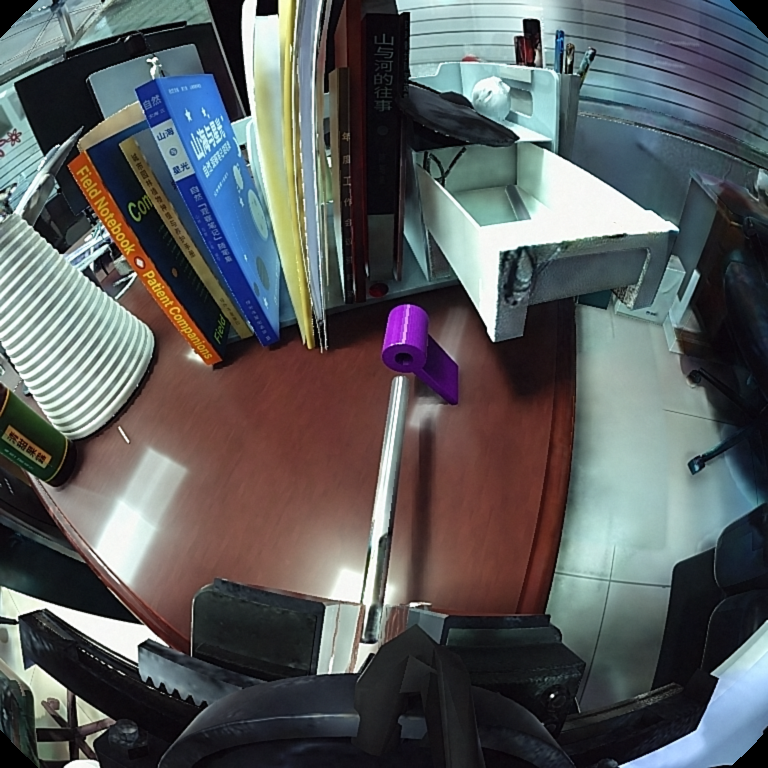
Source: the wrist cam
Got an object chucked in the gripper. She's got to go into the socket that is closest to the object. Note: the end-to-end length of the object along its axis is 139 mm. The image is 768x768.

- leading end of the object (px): (401, 379)
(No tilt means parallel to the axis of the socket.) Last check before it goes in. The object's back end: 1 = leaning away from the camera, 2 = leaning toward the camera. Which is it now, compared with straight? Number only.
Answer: 2
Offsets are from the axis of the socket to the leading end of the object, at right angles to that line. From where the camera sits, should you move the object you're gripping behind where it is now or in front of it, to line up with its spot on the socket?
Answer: In front
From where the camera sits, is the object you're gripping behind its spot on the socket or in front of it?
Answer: Behind
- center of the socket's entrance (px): (403, 359)
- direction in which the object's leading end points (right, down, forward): [0.12, -0.78, 0.62]
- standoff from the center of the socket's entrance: 11.7 mm
